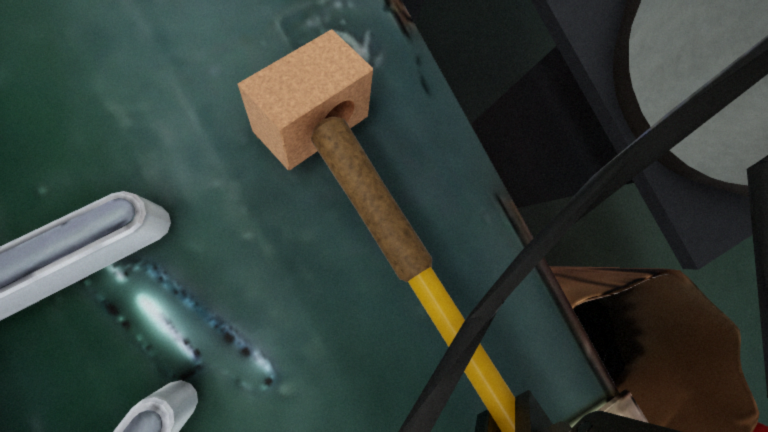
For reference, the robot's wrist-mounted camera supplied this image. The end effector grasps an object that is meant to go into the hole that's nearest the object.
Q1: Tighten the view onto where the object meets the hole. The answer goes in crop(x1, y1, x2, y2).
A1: crop(260, 70, 440, 250)
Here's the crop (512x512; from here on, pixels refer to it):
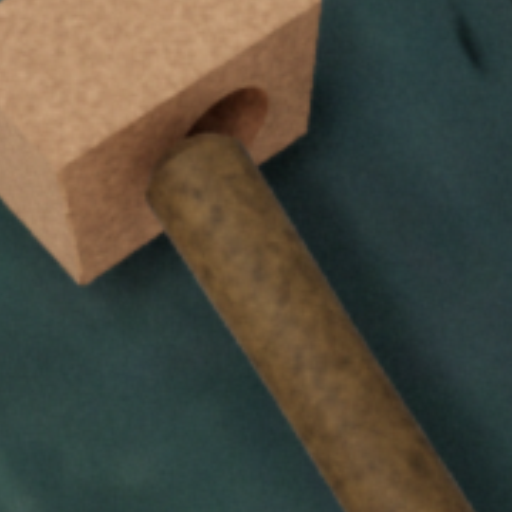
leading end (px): [186, 160]

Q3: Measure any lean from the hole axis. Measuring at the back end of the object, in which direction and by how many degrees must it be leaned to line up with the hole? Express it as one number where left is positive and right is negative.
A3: -10.5°

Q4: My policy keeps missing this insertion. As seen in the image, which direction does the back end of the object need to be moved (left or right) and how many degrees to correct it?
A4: Right, 10.5 degrees
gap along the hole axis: 3.5 mm
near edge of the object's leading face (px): [169, 144]

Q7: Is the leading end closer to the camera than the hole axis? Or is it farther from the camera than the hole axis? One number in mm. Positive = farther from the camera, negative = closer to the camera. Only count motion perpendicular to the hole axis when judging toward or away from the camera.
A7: -10.2

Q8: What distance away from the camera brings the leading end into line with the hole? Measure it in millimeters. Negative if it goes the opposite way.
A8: 10.2
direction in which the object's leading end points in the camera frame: [-0.53, -0.82, 0.20]
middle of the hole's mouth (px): [222, 136]
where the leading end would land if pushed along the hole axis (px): [172, 146]
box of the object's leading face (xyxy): [142, 127, 228, 191]
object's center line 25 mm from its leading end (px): [262, 279]
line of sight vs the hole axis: 63.7 deg
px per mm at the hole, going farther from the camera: 2.6
